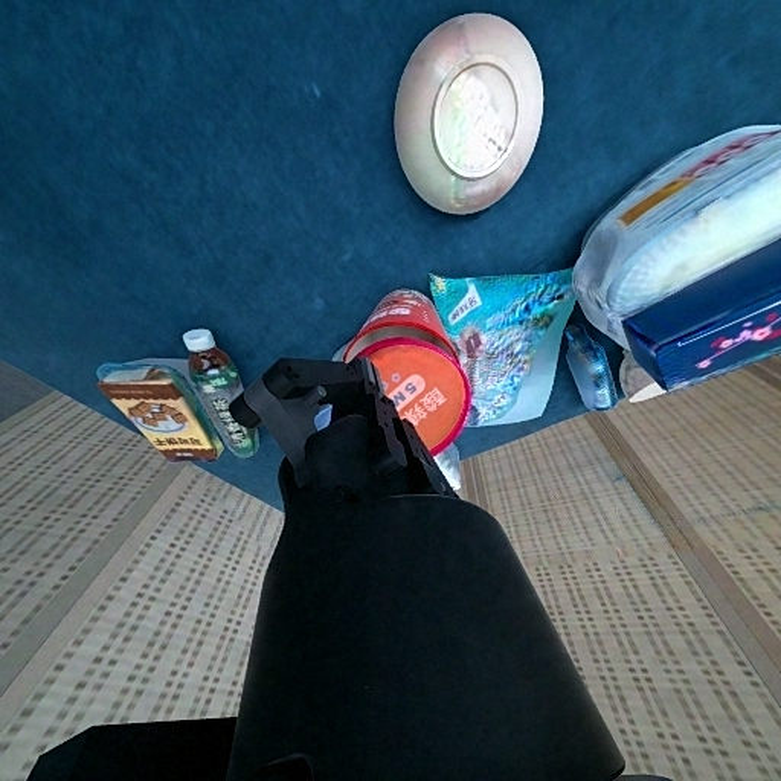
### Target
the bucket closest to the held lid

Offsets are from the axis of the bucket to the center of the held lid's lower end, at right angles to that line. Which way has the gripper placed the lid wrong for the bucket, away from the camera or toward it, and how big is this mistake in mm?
Away from the camera, 8 mm.

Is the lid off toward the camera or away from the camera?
away from the camera

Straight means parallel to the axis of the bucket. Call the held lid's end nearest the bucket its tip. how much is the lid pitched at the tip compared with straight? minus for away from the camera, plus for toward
-11°

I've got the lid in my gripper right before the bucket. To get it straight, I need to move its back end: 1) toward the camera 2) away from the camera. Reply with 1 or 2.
2

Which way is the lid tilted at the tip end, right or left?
Left

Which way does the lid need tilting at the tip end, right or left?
Right

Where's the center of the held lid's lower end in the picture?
(401,402)

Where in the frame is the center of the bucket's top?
(400,379)

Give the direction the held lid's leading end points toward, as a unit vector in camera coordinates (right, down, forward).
[-0.27, -0.46, 0.85]

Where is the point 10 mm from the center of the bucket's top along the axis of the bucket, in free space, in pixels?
(399,386)

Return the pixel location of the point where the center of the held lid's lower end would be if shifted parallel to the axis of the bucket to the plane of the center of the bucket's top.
(402,386)
